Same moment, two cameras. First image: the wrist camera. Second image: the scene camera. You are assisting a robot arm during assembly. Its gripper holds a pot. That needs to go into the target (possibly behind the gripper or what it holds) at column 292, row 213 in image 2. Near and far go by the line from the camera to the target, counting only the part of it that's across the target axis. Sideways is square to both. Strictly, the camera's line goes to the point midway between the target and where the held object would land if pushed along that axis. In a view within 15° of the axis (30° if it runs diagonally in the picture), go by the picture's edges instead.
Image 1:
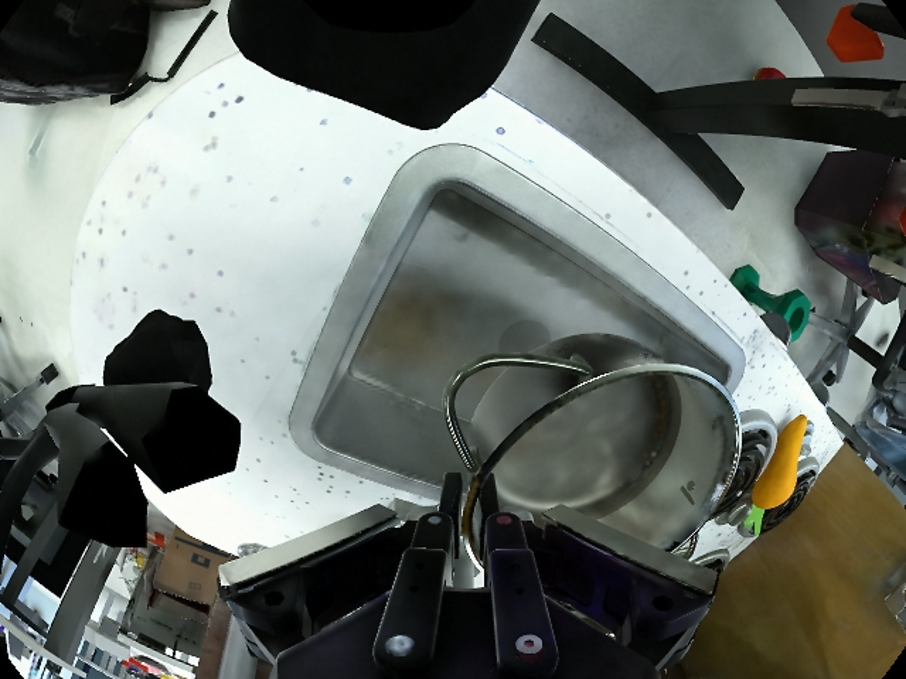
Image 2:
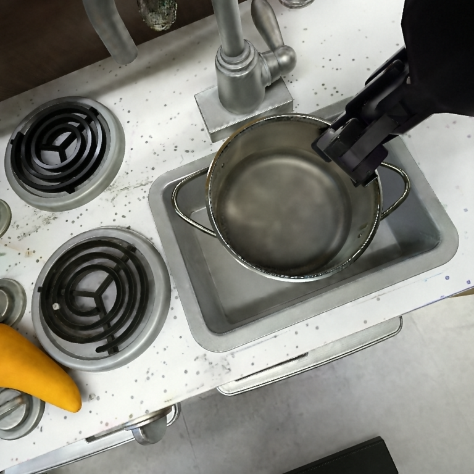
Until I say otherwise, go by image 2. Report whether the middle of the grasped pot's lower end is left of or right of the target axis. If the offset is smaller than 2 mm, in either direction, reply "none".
Left

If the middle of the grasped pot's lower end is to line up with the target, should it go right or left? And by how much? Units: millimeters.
Right, 9.6 mm

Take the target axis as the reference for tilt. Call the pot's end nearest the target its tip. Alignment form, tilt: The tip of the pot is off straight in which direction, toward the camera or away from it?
The tip is off straight by 3° away from the camera.

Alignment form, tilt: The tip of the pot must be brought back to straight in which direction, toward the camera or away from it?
The tip must be brought back 3° toward the camera.

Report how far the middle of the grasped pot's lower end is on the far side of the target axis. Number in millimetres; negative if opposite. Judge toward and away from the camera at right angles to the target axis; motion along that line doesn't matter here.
-6.5
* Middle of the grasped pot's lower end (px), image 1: [574, 432]
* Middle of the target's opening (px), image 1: [550, 411]
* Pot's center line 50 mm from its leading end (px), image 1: [609, 492]
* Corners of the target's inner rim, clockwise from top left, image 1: [436, 167], [735, 372], [595, 525], [305, 441]
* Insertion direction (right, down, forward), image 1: [-0.08, -0.45, 0.89]
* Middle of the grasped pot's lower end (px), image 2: [281, 214]
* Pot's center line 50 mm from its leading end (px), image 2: [291, 197]
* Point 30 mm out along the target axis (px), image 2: [293, 202]
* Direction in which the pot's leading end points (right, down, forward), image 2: [-0.01, 0.19, 0.98]
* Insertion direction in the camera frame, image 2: [0.12, 0.25, 0.96]
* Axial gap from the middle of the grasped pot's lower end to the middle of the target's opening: 13.7 mm
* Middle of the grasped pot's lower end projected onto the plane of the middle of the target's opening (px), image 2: [281, 219]
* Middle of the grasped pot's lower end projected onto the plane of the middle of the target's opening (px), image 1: [566, 416]

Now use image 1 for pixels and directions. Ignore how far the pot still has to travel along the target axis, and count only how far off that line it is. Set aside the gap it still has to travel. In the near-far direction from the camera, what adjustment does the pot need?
Move it nearer the camera.

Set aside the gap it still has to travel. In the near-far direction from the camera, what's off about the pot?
It's too far from the camera.
